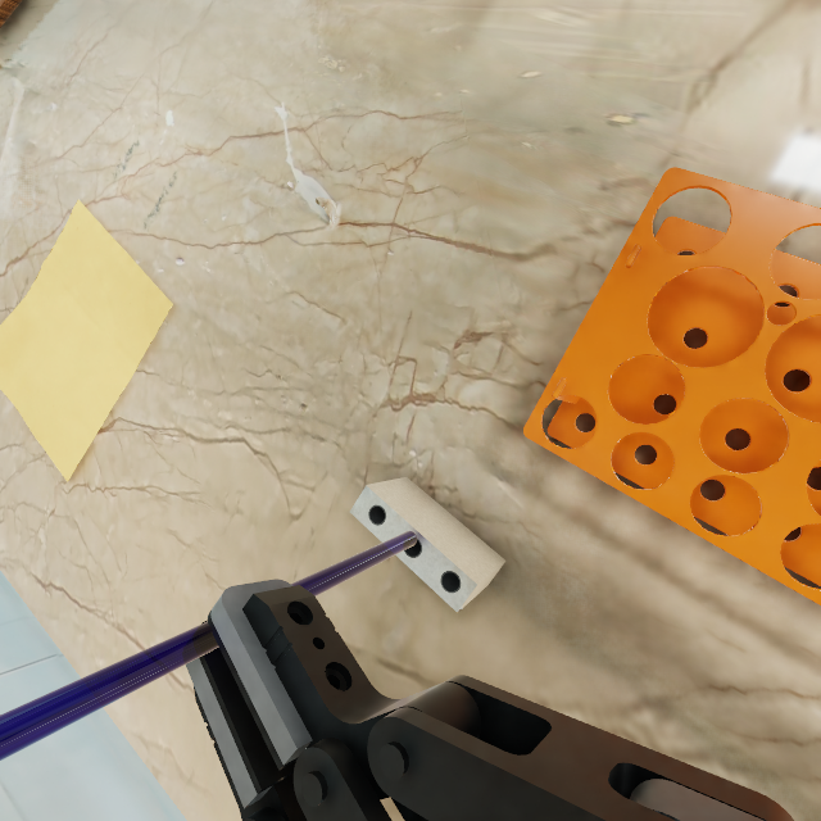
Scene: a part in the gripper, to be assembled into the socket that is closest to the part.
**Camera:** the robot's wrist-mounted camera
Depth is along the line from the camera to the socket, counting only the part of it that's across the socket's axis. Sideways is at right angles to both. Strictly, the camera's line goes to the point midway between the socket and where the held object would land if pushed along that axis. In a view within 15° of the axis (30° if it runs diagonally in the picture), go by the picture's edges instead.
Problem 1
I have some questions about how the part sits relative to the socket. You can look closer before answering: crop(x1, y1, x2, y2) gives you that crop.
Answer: crop(360, 470, 490, 600)
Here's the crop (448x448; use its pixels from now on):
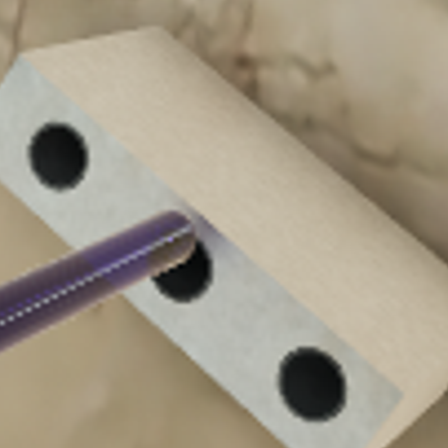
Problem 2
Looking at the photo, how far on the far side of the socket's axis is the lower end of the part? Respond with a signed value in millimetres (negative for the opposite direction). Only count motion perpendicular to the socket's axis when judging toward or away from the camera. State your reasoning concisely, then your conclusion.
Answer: Leading end at (180, 232), socket at (180, 266)
Gap along the axis ≈ 0.9 mm
Pushed straight in, it lands at (183, 230)
Its miss has a component of 17.4 px nearer to the camera
Scale that way ≈ 7.3 px/mm
Offset = 17.4 / 7.3 = 2.4 mm
So: -2.4
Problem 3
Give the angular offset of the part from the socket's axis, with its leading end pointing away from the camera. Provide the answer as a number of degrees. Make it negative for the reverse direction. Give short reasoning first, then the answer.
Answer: Leading end at (180, 232)
30 mm back along its center line: (58, 290)
If it were straight, that would be at (53, 287)
The difference has a component of 3.2 px nearer to the camera
At about 8.13 px/mm, that's 3.2 / 8.13 = 0.4 mm
Its rear end leans asin(0.4 / 30) = 1° that way, so its leading end points further from the camera
So: +1
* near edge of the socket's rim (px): (205, 254)
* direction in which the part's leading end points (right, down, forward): [0.43, 0.02, 0.90]
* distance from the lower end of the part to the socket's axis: 4.4 mm
